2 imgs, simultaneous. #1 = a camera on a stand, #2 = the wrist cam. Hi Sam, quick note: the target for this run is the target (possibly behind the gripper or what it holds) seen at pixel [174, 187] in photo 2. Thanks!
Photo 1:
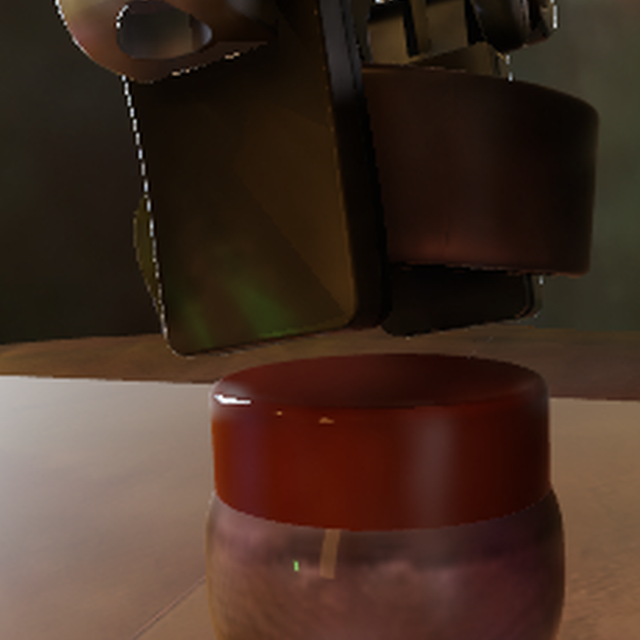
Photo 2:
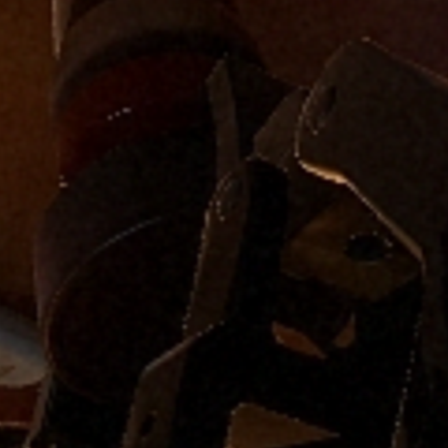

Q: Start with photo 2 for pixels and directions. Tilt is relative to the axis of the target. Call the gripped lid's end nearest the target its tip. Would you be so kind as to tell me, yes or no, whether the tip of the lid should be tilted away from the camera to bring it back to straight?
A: No
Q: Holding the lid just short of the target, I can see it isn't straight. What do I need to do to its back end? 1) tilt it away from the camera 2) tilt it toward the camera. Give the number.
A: 1
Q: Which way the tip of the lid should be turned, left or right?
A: It should be turned to the right.
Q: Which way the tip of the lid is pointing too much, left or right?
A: It points too much to the left.
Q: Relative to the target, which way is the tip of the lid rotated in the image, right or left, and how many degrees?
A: Left, 5 degrees
